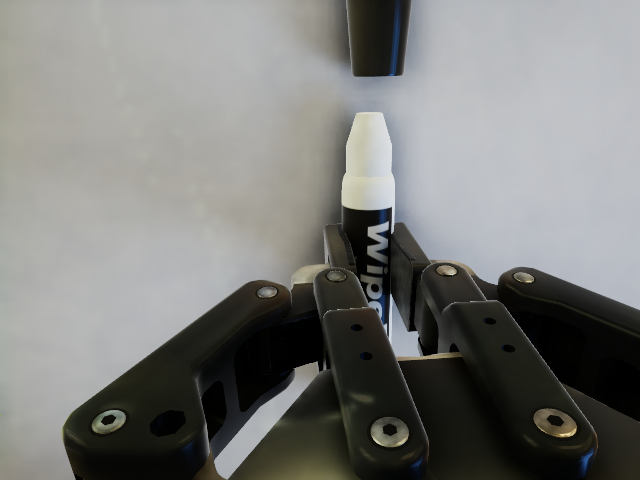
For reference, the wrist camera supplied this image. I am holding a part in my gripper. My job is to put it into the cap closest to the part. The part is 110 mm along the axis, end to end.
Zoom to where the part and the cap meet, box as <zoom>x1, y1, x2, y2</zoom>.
<zoom>240, 50, 490, 300</zoom>
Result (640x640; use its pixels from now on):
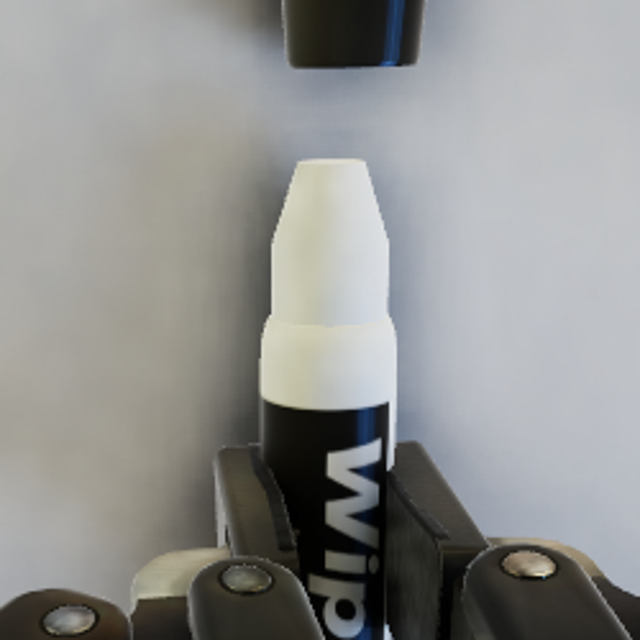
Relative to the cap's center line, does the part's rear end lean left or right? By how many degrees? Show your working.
Leading end at (331, 161)
50 mm back along its center line: (324, 547)
If it were straight, that would be at (325, 544)
The difference has a component of 0.8 px left
At about 7.5 px/mm, that's 0.8 / 7.5 = 0.1 mm
Its rear end leans asin(0.1 / 50) = 0° that way
Final answer: 0 degrees
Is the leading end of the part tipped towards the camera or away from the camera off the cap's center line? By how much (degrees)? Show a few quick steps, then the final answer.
Leading end at (331, 161)
50 mm back along its center line: (324, 547)
If it were straight, that would be at (325, 544)
The difference has a component of 4.1 px towards the camera
At about 2.95 px/mm, that's 4.1 / 2.95 = 1.4 mm
Its rear end leans asin(1.4 / 50) = 2° that way, so its leading end points away from the camera
Final answer: Away, 2 degrees
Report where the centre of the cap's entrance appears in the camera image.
(352, 63)
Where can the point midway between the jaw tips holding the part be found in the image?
(316, 507)
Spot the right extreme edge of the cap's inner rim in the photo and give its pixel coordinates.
(416, 61)
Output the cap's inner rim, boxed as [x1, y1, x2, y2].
[289, 61, 416, 65]
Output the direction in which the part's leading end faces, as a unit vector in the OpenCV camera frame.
[-0.02, -0.95, -0.32]
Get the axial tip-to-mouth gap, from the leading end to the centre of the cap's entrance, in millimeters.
11.2 mm
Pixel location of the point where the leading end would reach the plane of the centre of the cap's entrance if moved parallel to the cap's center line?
(332, 63)
